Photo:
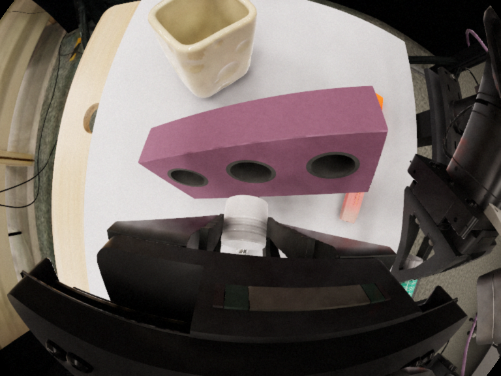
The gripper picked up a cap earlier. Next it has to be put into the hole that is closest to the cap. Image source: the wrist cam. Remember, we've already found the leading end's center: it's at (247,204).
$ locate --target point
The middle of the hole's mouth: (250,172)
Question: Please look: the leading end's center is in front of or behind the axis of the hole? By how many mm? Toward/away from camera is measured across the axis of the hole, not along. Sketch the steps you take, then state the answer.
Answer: Leading end at (247,204), hole at (250,172)
Gap along the axis ≈ 20.5 mm
Pushed straight in, it lands at (250,173)
Its miss has a component of 0.5 px away from the viewer
Scale that way ≈ 0.7 px/mm
Offset = 0.5 / 0.7 = 0.7 mm
Answer: Behind, 0.7 mm
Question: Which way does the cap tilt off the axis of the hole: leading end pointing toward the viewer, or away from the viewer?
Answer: Away
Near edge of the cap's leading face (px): (248,195)
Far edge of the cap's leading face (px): (246,211)
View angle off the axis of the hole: 64°
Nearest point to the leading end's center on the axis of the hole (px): (247,203)
